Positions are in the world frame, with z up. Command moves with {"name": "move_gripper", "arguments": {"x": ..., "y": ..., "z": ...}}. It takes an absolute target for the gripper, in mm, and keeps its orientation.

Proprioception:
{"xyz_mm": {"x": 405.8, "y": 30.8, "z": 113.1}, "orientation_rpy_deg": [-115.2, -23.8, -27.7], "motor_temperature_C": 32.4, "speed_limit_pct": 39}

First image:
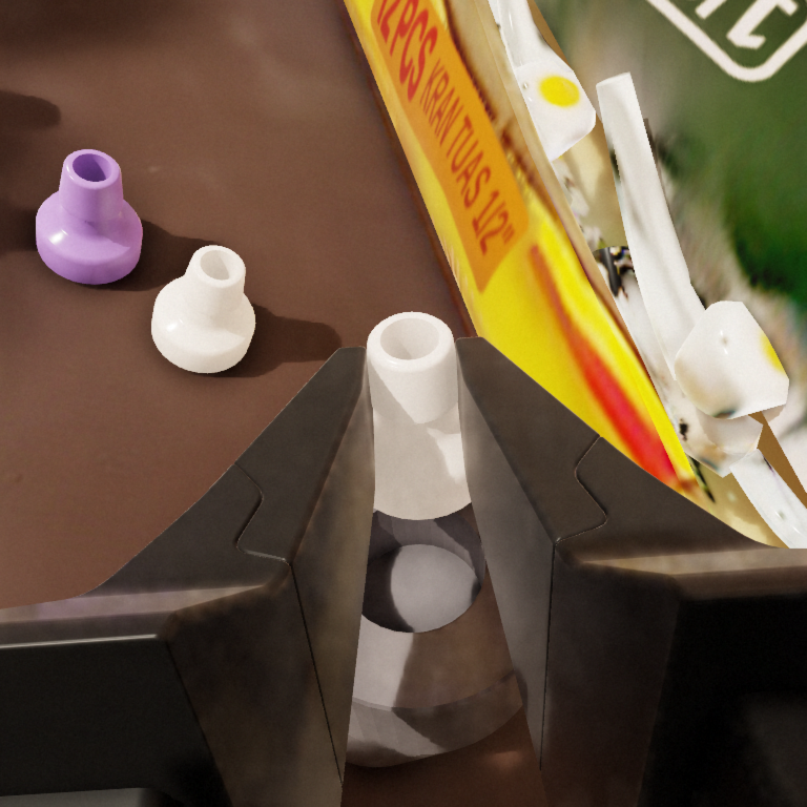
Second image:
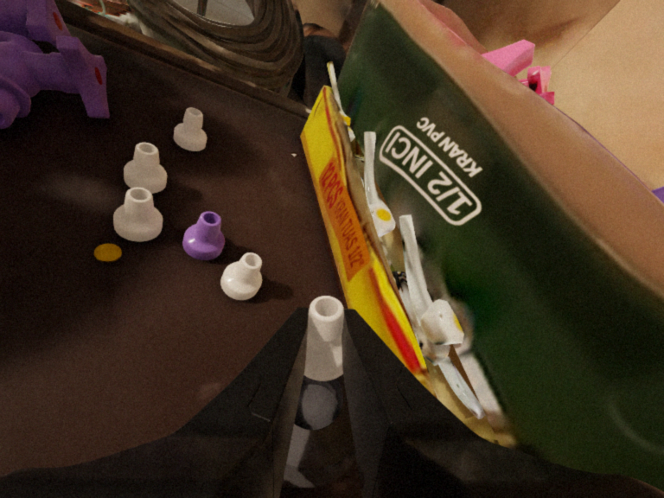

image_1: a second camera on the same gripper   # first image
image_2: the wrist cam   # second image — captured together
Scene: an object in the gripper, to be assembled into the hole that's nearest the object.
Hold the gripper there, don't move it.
{"name": "move_gripper", "arguments": {"x": 405.8, "y": 30.8, "z": 113.1}}
